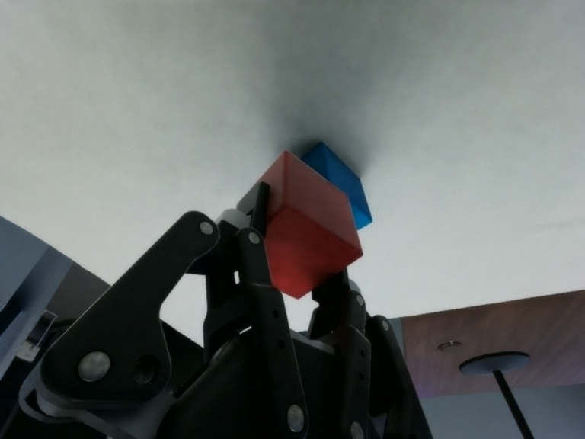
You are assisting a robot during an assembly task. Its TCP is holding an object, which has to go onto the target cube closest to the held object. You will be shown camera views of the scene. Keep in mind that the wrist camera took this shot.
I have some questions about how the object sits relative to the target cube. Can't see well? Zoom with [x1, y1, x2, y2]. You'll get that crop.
[140, 0, 420, 280]
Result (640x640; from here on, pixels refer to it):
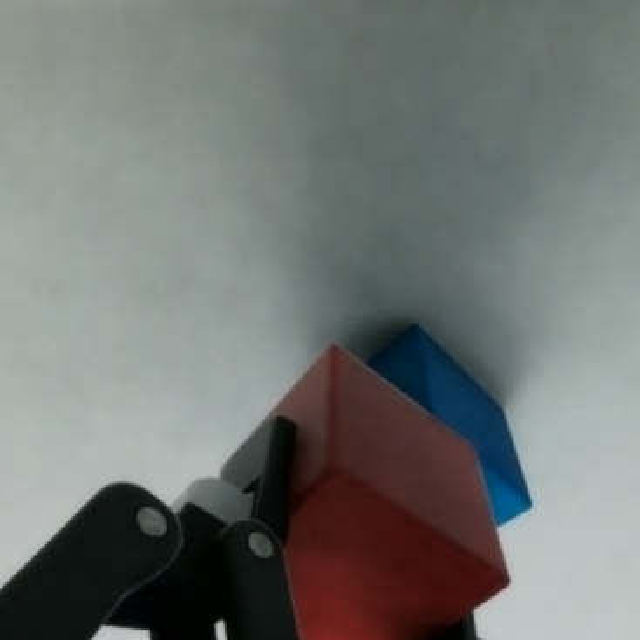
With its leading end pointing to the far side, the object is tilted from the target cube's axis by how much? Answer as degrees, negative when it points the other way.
+5
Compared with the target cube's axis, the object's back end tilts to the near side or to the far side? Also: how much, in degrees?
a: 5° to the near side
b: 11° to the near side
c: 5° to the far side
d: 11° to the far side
a
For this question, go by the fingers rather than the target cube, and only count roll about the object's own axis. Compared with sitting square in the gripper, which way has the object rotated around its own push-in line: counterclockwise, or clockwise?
It has rotated counterclockwise, by 2 degrees.
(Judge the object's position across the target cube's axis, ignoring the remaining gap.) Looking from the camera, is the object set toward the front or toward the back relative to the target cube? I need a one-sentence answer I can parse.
It is set toward the front.
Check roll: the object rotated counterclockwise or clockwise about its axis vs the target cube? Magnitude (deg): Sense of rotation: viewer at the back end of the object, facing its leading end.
Counterclockwise, 6°
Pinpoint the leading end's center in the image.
(346, 456)
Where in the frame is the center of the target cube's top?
(420, 509)
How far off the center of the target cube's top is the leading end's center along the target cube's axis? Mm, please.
4 mm
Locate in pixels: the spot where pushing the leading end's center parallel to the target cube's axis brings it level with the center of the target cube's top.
(346, 447)
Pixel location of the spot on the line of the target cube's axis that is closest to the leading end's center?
(421, 518)
